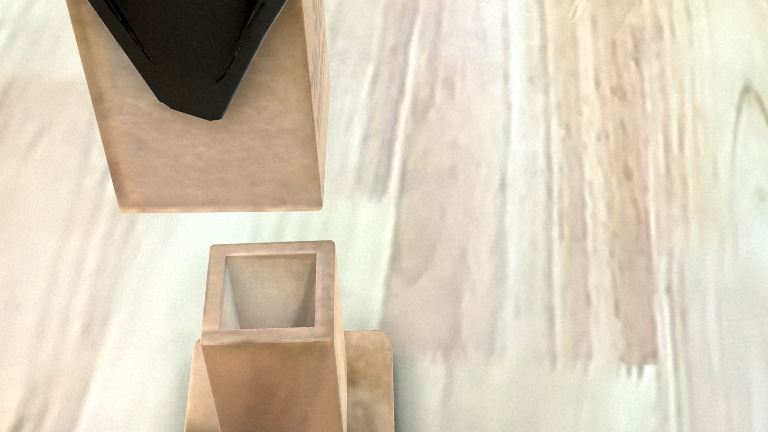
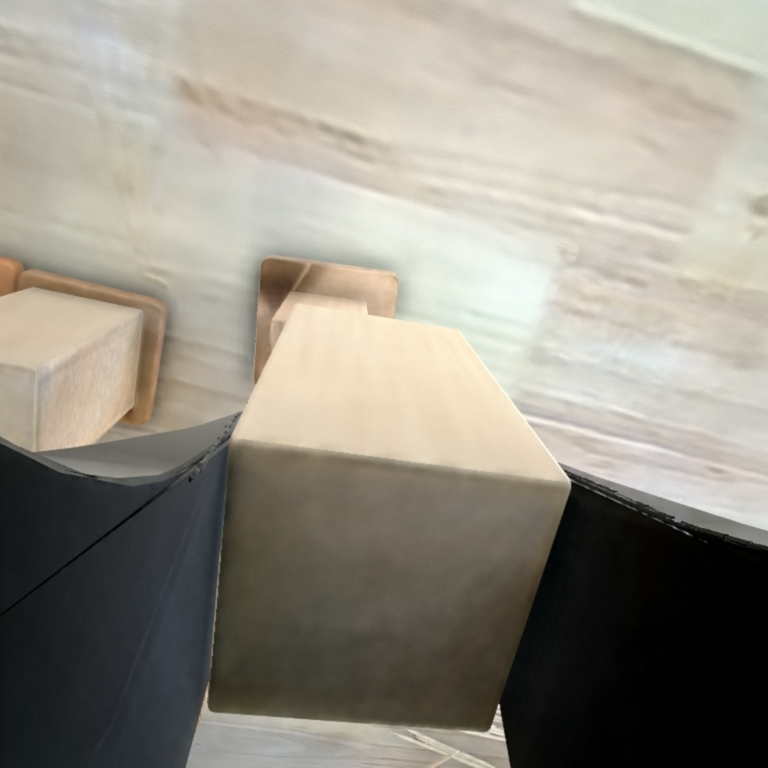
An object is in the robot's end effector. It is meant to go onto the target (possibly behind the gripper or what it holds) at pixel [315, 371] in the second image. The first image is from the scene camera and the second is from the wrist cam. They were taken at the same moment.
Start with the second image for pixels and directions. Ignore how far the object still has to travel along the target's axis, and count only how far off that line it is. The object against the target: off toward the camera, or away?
toward the camera

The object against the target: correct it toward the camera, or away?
away

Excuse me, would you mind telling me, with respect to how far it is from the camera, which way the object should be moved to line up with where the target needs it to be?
Farther from the camera

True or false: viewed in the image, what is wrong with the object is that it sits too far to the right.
True

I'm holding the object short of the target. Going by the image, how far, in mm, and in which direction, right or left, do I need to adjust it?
14.9 mm, left

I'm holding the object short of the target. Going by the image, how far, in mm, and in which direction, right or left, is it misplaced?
14.9 mm, right
